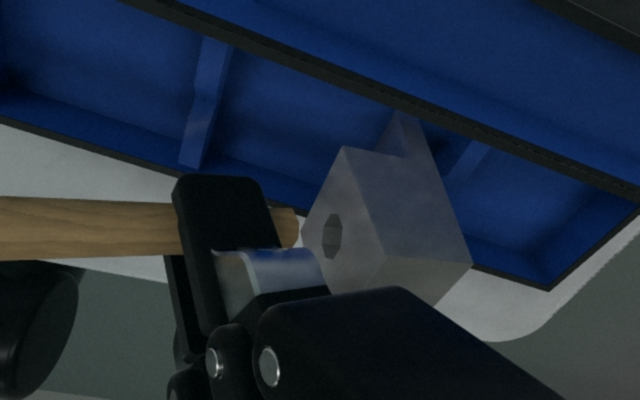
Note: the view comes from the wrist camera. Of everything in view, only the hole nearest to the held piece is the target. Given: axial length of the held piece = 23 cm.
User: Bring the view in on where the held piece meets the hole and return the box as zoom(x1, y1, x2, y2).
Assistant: zoom(270, 190, 380, 300)
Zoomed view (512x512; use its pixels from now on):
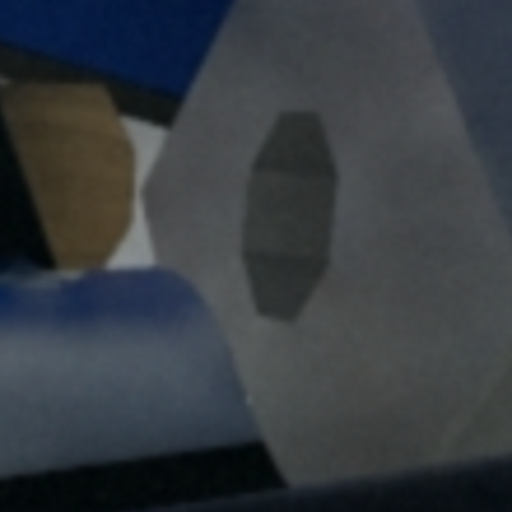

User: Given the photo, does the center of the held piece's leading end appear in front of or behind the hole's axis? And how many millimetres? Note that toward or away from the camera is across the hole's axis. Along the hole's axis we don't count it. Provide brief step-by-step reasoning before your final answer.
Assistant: Leading end at [87, 182], hole at [287, 215]
Gap along the axis ≈ 12.3 mm
Pushed straight in, it lands at [267, 202]
Its miss has a component of 20.5 px away from the viewer
Scale that way ≈ 6.62 px/mm
Offset = 20.5 / 6.62 = 3.1 mm
So: 3.1 mm behind

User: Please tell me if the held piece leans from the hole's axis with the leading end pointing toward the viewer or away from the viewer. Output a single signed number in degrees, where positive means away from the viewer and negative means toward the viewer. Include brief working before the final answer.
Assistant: If it were straight, the held piece would be seen about 71° from end-on
It's seen about 57° from end-on
Its rear end leans 71 - 57 = 14° toward the viewer, so its leading end points away from the viewer
So: 14
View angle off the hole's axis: 65°
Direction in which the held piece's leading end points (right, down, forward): [0.80, 0.05, 0.60]
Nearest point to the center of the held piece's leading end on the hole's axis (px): [102, 194]
